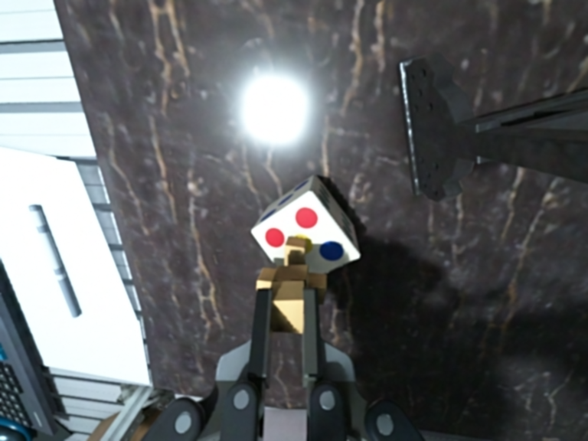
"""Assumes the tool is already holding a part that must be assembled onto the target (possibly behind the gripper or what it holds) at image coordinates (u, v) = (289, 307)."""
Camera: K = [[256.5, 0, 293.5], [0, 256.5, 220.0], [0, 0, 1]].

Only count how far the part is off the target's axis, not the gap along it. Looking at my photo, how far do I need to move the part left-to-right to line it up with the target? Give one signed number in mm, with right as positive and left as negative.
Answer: +2 mm
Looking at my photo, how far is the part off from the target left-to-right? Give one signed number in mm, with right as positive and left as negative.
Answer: -2 mm
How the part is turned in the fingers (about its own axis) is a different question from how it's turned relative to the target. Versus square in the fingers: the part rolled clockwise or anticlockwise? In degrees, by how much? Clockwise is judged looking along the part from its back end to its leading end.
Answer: 3 degrees anticlockwise
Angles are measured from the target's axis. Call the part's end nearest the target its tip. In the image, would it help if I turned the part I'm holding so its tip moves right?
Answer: Yes
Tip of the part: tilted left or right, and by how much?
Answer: Left by 7°
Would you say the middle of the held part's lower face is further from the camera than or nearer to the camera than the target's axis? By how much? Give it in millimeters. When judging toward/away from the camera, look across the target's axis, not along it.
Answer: 9 mm nearer
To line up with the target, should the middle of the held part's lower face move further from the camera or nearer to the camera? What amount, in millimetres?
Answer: 9 mm further
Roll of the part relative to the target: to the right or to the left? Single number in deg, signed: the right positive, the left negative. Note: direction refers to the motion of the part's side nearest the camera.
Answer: -2
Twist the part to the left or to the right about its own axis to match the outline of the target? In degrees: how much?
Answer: 2 degrees right
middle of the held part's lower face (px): (287, 296)
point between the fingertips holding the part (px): (287, 295)
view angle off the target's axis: 41 degrees
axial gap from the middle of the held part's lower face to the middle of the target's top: 2 mm
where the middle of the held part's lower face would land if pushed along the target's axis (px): (288, 293)
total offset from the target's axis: 9 mm
